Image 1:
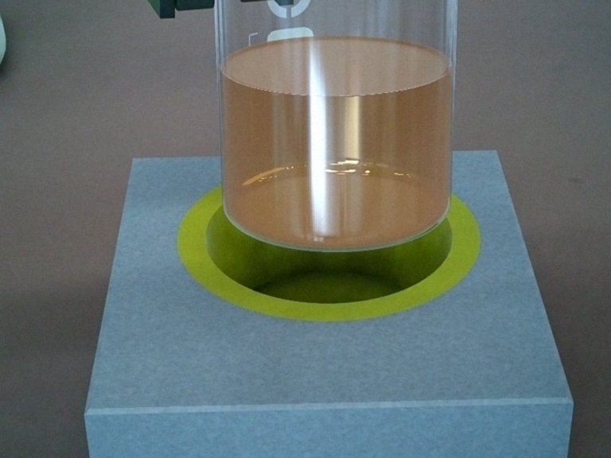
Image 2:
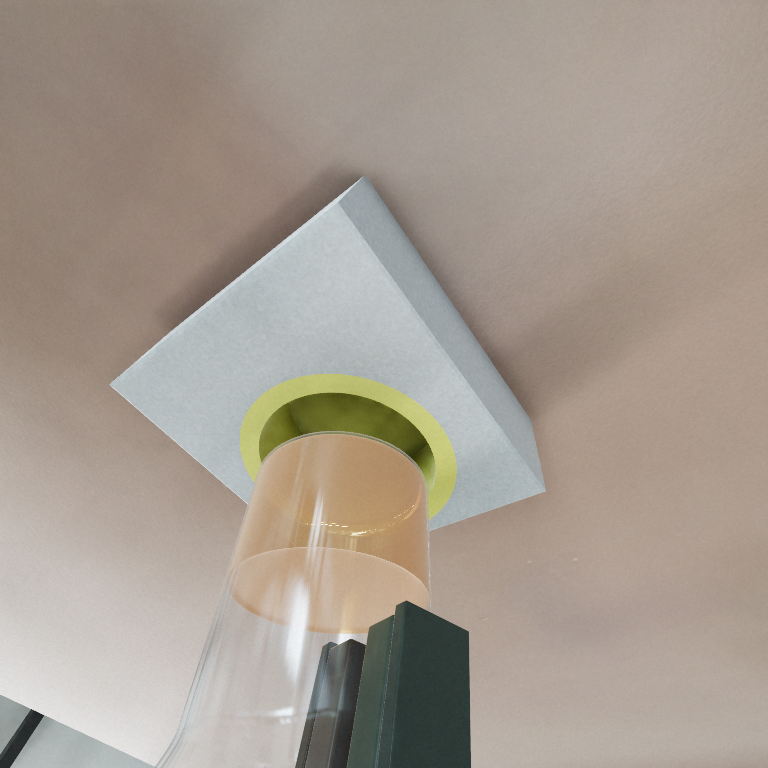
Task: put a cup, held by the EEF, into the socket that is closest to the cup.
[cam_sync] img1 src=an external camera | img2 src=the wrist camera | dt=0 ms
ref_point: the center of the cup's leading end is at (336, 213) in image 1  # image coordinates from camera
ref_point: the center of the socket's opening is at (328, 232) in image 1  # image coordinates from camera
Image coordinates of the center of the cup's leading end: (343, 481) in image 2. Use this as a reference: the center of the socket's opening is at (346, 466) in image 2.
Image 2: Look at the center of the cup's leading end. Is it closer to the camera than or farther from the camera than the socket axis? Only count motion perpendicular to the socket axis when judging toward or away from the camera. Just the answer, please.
Farther

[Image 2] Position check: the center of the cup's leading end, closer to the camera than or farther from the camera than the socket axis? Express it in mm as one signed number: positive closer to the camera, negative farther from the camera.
-4.1

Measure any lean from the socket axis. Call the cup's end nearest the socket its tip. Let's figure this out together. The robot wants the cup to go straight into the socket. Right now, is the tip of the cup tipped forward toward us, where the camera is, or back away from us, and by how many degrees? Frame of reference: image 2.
Forward toward us, 6 degrees.
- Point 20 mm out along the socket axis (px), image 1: (327, 175)
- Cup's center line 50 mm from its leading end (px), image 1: (335, 52)
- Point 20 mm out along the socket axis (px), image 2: (335, 502)
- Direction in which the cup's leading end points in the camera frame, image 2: [0.04, -0.67, 0.74]
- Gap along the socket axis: 5.0 mm
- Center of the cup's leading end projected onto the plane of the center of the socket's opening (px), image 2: (346, 473)
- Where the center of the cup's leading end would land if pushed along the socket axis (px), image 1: (336, 226)
